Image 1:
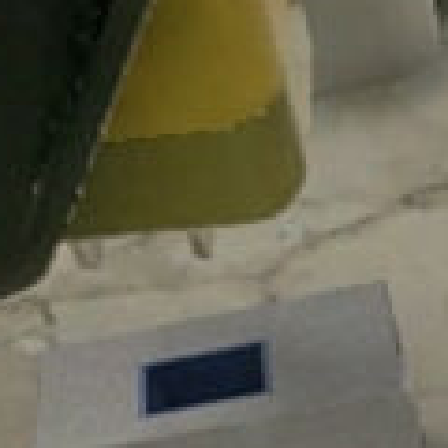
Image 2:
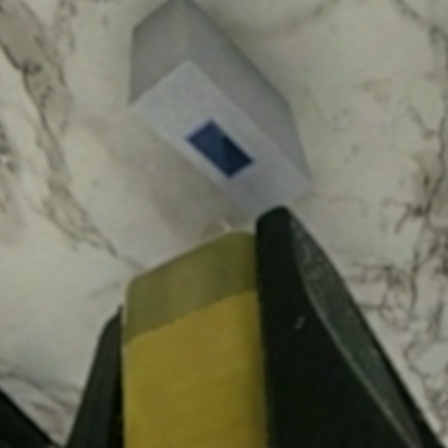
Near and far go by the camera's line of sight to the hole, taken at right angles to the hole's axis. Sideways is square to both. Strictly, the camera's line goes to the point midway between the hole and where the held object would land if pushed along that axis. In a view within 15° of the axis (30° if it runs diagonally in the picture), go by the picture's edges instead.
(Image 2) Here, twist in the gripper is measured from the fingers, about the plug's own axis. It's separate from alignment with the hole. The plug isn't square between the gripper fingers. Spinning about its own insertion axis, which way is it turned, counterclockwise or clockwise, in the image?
clockwise
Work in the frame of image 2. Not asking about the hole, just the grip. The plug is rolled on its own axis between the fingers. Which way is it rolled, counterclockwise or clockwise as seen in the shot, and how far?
Clockwise, 9°
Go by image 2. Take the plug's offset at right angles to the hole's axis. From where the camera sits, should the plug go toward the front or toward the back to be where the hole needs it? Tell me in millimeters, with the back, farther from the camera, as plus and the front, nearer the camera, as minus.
-1.9 mm
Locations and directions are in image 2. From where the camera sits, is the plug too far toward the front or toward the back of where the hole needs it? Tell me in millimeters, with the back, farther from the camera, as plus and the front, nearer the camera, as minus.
+1.9 mm
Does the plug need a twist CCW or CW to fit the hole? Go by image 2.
It needs an 8° twist CCW.
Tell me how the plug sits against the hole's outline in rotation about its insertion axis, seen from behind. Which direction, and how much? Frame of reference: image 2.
Clockwise, 8 degrees
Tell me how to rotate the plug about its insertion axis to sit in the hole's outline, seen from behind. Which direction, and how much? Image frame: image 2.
Counterclockwise, 8 degrees
